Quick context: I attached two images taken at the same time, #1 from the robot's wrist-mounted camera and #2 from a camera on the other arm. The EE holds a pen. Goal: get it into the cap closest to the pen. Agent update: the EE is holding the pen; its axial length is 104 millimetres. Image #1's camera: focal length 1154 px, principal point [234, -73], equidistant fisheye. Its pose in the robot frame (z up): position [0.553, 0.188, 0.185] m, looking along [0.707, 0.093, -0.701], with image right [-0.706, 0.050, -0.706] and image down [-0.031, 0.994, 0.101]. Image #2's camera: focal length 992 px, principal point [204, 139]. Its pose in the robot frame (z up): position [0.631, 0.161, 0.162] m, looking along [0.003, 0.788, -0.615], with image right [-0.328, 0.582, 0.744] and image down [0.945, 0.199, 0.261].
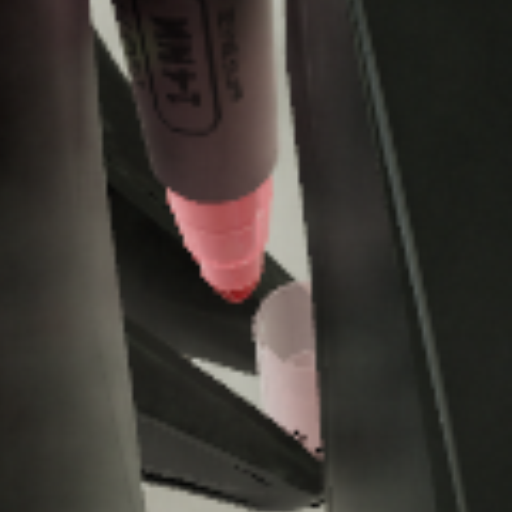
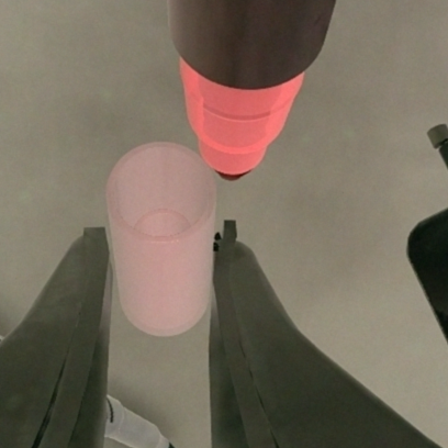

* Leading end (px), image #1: [234, 295]
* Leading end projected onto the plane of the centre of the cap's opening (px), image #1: [246, 367]
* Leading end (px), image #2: [232, 171]
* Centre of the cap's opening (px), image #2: [161, 191]
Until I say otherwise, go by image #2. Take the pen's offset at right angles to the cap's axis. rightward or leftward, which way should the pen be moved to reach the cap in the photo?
leftward
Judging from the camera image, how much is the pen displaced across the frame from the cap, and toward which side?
7 mm toward the right
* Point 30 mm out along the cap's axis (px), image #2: [156, 59]
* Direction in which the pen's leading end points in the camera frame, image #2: [-0.03, 0.43, 0.90]
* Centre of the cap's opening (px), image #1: [306, 325]
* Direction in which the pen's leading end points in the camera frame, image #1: [0.07, 0.72, 0.69]
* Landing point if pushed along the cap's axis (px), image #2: [223, 237]
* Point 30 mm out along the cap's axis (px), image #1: [299, 190]
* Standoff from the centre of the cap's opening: 19 mm
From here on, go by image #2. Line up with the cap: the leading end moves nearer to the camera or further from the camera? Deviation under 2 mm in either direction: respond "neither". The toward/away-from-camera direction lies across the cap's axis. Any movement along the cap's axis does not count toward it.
Further
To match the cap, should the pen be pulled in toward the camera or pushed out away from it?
Pushed out
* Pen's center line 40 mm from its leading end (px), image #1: [198, 51]
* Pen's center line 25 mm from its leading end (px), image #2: [250, 32]
